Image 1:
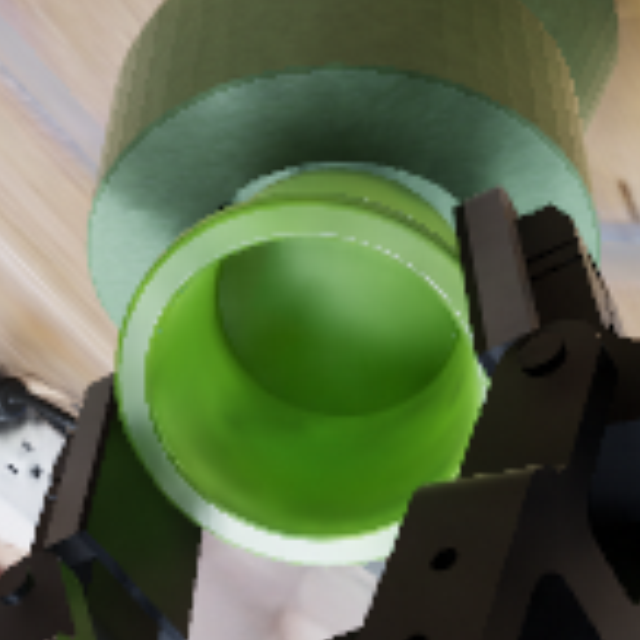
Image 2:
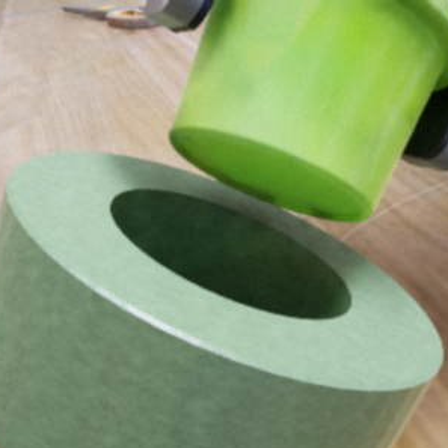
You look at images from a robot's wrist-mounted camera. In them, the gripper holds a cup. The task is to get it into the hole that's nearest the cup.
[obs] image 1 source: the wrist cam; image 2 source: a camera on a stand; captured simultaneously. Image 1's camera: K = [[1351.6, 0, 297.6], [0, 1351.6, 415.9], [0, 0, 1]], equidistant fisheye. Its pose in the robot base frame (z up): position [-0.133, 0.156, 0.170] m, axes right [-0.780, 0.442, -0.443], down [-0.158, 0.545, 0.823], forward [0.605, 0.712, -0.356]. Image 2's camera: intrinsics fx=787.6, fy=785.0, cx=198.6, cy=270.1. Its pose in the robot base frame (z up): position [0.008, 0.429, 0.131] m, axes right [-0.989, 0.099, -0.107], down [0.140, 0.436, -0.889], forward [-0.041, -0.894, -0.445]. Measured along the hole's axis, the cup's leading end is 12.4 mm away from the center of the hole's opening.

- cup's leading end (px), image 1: x=340, y=295
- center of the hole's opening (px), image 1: x=343, y=271
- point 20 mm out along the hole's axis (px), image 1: x=341, y=367
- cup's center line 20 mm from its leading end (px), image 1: x=325, y=348
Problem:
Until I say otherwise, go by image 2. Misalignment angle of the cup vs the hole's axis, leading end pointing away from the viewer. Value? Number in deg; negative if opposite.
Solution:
-27
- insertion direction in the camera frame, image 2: [-0.37, 0.86, 0.36]
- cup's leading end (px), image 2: x=267, y=179
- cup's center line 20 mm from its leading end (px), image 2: x=307, y=83
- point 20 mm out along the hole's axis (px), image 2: x=277, y=148
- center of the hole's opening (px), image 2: x=233, y=248
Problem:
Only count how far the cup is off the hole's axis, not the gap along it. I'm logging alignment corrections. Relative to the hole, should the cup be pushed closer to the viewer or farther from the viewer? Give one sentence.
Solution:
It should be pushed closer to the viewer.
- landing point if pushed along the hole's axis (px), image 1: x=341, y=237
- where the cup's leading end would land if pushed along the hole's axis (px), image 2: x=241, y=238
